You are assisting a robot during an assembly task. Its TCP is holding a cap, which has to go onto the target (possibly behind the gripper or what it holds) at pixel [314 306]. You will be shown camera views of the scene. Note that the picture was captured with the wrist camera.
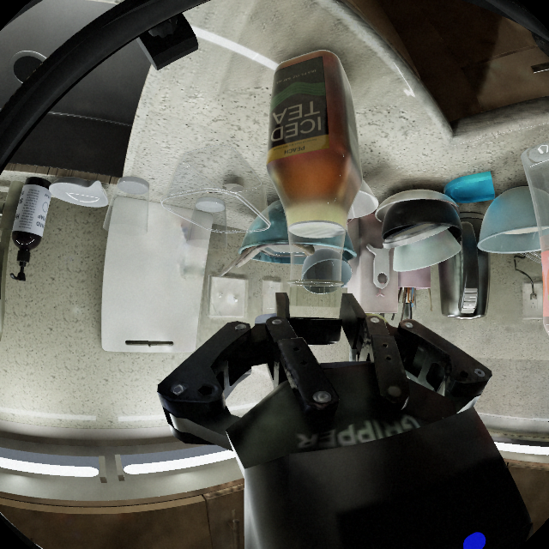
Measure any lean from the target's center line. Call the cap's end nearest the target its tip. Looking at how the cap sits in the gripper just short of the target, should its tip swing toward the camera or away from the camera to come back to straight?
Its tip should swing 2° toward the camera.

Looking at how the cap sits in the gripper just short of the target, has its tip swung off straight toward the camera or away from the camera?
Its tip has swung 2° away from the camera.
